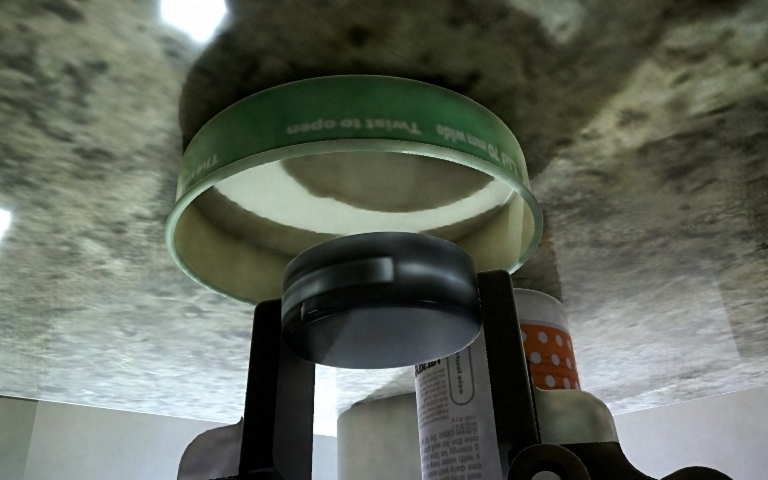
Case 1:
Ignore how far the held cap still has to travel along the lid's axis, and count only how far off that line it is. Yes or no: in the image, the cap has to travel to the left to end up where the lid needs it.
Yes

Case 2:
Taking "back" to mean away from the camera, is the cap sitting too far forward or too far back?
too far back

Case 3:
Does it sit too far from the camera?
Yes.

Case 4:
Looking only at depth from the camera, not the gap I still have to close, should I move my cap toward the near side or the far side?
Toward the near side.
